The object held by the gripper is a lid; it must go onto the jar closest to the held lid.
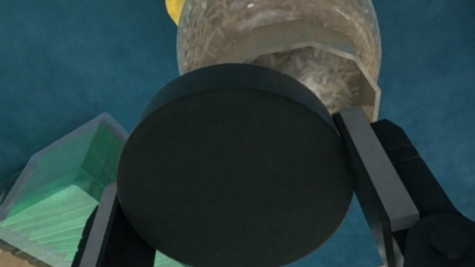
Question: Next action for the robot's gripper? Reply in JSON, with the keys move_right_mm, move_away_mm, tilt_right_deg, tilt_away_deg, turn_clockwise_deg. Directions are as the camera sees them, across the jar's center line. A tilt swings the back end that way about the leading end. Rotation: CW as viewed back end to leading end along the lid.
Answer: {"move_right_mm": 19.3, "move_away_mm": -1.9, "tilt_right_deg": 1, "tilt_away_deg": 9, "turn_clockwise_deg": 0}
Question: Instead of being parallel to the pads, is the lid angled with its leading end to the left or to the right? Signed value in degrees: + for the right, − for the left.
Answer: 0
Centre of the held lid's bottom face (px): (234, 159)
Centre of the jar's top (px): (291, 124)
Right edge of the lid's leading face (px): (337, 146)
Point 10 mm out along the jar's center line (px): (296, 144)
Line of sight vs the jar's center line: 39°
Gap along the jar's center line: 10.9 mm
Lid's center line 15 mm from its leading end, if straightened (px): (236, 196)
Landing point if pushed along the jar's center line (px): (233, 137)
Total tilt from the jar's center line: 9°
